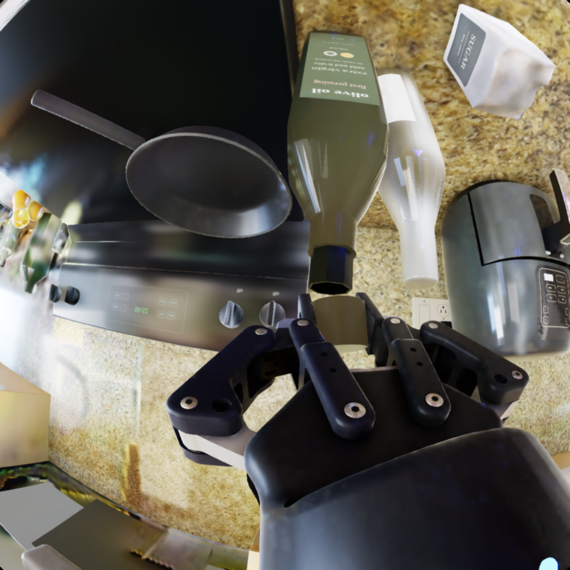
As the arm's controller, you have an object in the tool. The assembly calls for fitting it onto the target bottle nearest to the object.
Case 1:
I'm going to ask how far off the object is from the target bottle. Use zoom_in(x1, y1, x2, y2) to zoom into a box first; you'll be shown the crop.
zoom_in(270, 270, 390, 390)
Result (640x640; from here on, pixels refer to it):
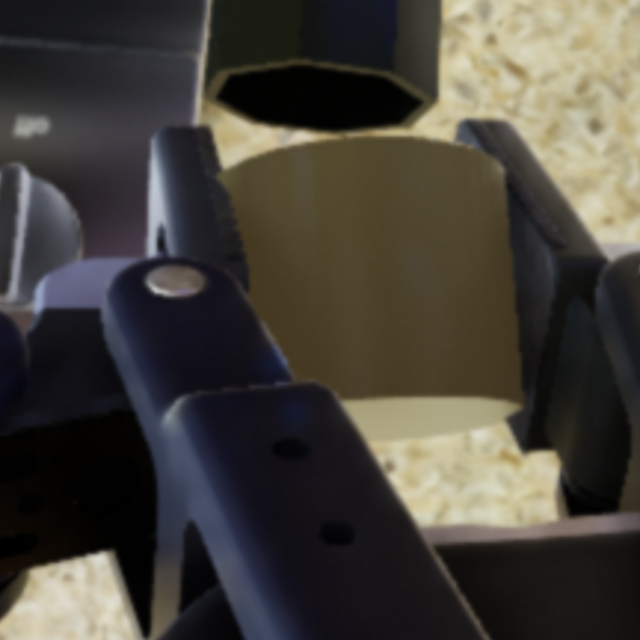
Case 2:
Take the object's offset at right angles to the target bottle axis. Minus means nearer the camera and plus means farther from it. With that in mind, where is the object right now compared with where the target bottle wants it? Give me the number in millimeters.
-5.3 mm
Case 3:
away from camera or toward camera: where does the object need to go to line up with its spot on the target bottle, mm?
away from camera, 5.3 mm
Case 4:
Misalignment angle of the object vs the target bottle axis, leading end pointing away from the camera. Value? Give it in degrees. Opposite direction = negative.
+2
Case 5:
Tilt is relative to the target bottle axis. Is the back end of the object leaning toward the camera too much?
Yes
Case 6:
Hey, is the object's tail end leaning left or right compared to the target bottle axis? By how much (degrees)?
8° right
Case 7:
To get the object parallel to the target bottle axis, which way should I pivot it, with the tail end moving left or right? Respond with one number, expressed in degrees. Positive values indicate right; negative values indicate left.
-8
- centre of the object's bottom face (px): [354, 183]
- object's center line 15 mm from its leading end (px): [362, 322]
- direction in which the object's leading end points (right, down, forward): [-0.01, -0.93, 0.37]
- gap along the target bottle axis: 10.7 mm
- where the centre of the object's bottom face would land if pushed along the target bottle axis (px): [360, 88]
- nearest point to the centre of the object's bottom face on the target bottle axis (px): [310, 193]
